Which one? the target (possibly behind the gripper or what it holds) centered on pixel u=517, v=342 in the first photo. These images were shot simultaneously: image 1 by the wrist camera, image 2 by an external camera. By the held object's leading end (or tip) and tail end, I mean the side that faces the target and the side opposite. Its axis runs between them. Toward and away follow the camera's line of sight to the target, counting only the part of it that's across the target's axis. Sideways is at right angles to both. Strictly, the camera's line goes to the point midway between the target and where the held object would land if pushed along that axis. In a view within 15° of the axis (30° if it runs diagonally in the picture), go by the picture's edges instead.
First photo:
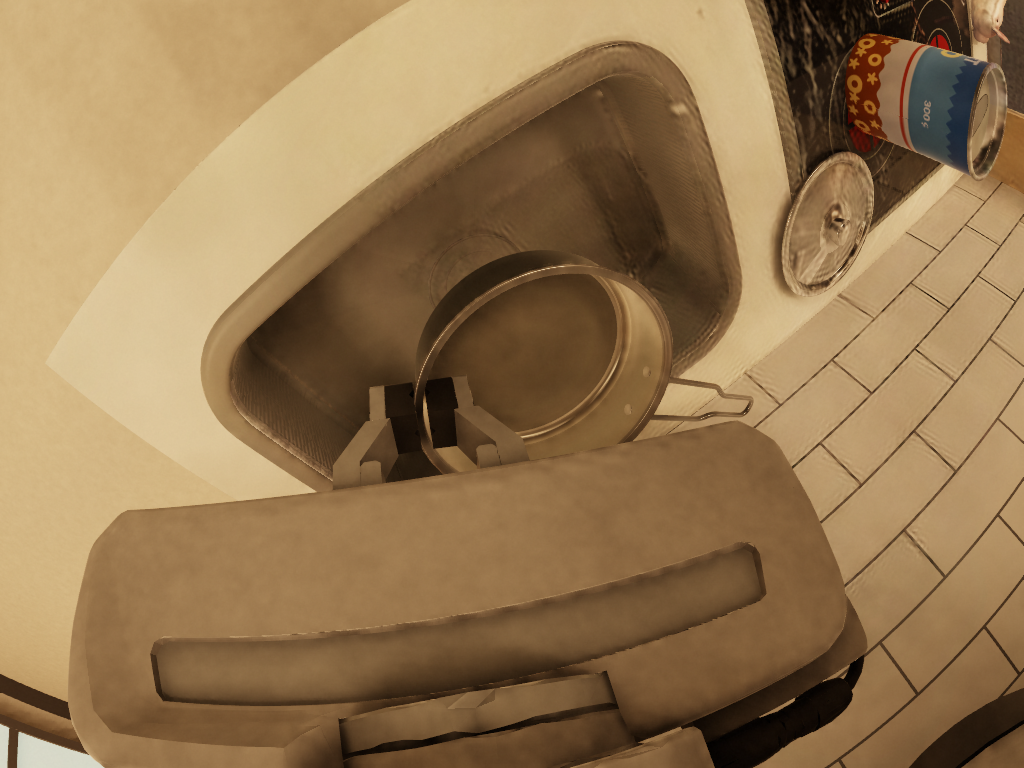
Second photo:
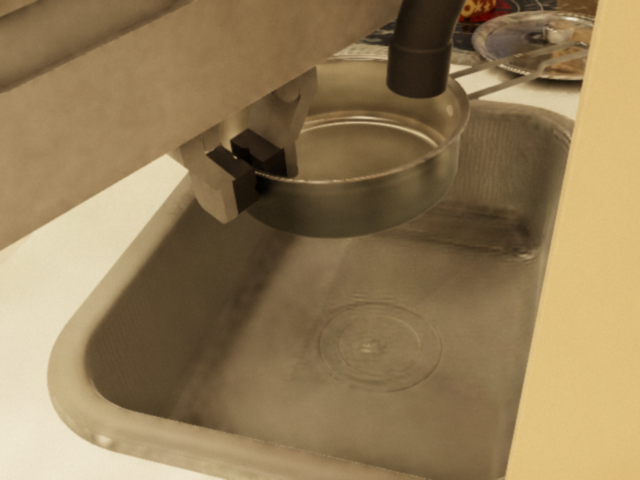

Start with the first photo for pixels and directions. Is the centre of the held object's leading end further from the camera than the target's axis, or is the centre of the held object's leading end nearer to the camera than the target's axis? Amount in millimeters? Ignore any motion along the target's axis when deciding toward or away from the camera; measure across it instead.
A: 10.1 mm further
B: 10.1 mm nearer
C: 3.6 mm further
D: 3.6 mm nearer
B
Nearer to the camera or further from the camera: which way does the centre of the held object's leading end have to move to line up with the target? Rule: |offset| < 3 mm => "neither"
further
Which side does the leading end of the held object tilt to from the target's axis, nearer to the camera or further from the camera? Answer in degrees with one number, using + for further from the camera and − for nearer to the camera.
3
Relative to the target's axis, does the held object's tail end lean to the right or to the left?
left
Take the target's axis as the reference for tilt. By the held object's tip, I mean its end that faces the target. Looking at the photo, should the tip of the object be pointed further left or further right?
It should be pointed further left.
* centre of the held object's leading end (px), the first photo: (526, 353)
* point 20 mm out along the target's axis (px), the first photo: (535, 367)
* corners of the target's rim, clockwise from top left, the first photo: (193, 385), (658, 45), (740, 319), (425, 542)
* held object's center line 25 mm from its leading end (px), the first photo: (549, 390)
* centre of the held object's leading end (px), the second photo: (343, 175)
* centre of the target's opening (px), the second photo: (368, 223)
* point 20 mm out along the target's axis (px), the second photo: (368, 182)
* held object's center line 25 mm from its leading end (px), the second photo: (338, 119)
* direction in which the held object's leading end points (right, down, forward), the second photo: [0.10, 0.78, 0.61]
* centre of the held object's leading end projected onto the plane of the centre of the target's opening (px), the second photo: (344, 220)
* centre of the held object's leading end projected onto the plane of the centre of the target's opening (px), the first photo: (507, 326)
